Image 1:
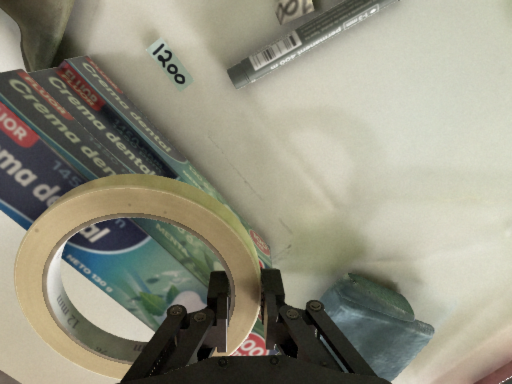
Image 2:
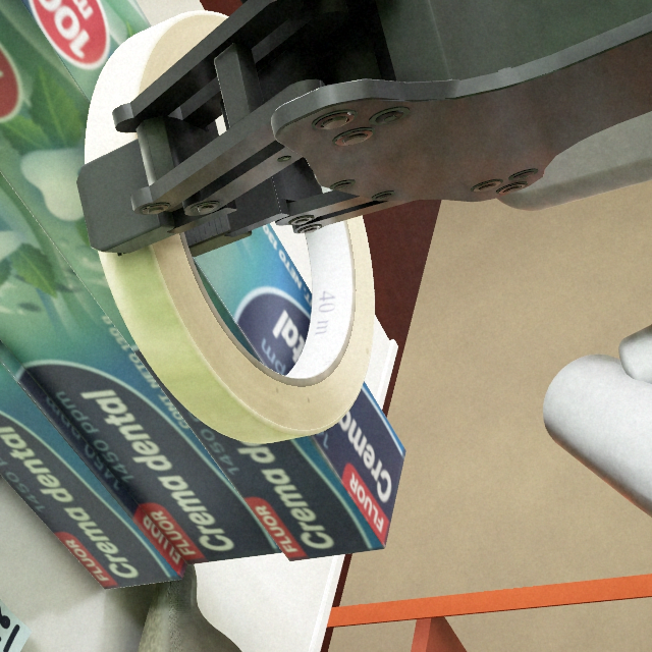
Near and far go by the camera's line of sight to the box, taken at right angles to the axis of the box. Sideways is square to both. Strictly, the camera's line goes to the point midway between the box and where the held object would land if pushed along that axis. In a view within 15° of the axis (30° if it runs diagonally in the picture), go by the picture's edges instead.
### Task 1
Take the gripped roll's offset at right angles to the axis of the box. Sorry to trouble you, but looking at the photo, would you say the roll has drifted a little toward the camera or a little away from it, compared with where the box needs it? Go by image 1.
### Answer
away

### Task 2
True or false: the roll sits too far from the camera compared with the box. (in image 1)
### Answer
True

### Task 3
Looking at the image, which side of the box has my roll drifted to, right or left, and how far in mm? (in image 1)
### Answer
Right, 12.5 mm

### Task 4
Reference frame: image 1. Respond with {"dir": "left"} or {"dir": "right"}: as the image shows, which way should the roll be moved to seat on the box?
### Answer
{"dir": "left"}
